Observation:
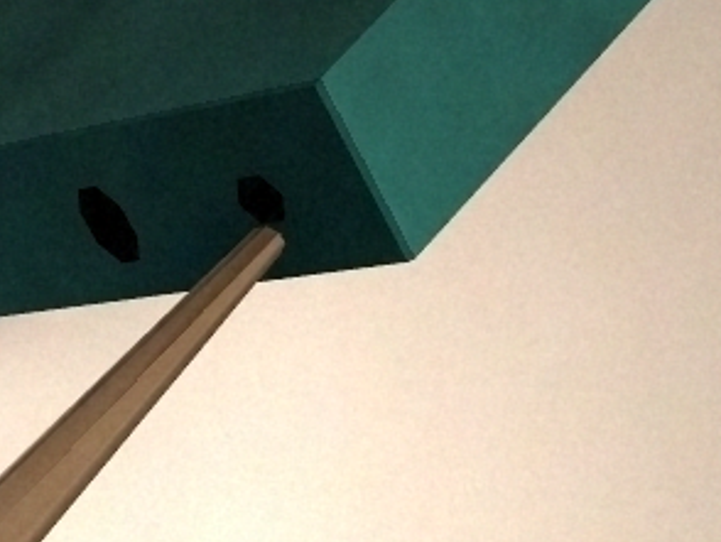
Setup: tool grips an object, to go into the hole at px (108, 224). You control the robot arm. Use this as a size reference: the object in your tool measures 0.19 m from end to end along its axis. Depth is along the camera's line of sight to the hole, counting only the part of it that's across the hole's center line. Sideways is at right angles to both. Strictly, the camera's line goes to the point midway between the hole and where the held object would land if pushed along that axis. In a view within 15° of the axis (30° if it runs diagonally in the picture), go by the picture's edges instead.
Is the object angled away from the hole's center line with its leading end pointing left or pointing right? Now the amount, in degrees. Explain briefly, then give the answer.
Leading end at [267, 240]
20 mm back along its center line: [100, 422]
If it were straight, that would be at [96, 422]
The difference has a component of 2.4 px right
At about 15.06 px/mm, that's 2.4 / 15.06 = 0.2 mm
Its tail end leans asin(0.2 / 20) = 1° that way, so its leading end points left
So: Left, 1 degree

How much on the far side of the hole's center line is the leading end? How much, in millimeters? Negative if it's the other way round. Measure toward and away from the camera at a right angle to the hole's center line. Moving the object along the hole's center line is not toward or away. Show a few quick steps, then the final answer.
Leading end at [267, 240], hole at [108, 224]
Gap along the axis ≈ 8.5 mm
Pushed straight in, it lands at [337, 166]
Its miss has a component of 201.8 px to the near side
Scale that way ≈ 8.64 px/mm
Offset = 201.8 / 8.64 = 23.4 mm
So: -23.4

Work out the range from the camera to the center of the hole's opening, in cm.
24.5 cm

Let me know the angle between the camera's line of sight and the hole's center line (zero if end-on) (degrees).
54 degrees

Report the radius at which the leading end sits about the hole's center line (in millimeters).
25.1 mm
